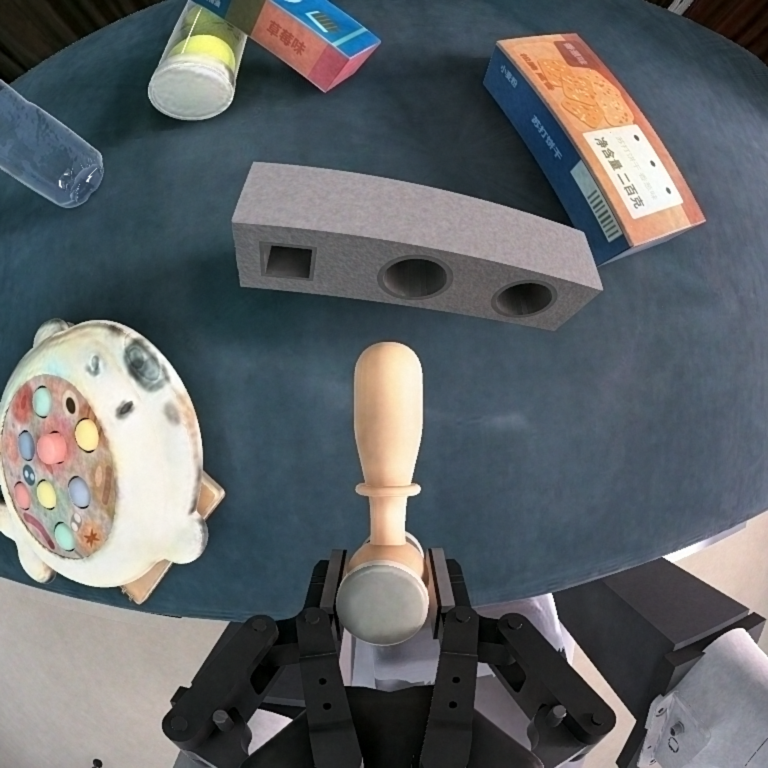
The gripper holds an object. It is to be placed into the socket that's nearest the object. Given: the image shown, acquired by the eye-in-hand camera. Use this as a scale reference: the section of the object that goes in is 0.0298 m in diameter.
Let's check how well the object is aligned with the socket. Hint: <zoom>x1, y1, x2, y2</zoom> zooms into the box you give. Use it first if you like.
<zoom>200, 220, 580, 600</zoom>
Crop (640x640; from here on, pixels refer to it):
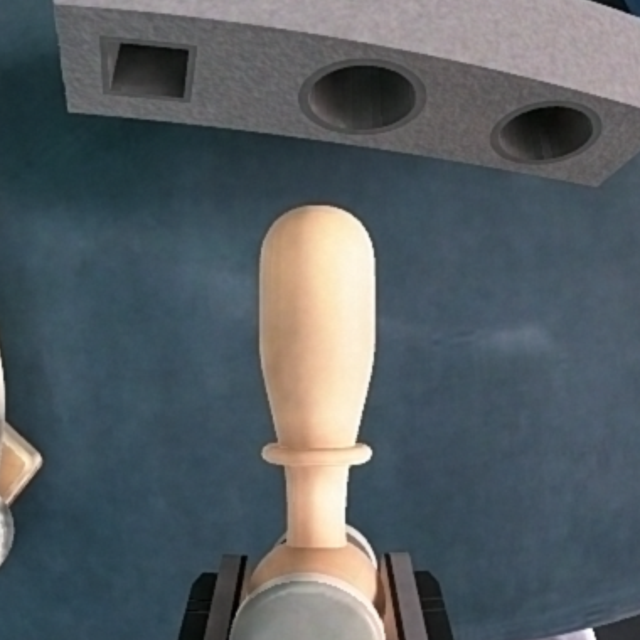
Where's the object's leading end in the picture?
(317, 208)
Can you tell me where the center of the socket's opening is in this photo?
(362, 99)
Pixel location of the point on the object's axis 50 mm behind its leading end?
(316, 397)
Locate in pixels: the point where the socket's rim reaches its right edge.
(416, 99)
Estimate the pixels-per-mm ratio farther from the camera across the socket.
2.1
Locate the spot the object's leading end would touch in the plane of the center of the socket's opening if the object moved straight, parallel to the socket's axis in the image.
(318, 112)
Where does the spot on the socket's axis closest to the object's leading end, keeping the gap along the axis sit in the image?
(365, 197)
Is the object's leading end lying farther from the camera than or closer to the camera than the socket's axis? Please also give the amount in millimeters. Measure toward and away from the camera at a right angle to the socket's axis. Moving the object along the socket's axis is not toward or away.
farther, 6.0 mm
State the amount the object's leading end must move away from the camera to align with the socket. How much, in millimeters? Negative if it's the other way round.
-6.0
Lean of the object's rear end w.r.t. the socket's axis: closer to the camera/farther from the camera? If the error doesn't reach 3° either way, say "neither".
farther
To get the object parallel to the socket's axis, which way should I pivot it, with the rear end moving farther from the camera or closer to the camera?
closer
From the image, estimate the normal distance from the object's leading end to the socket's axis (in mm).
14.1 mm
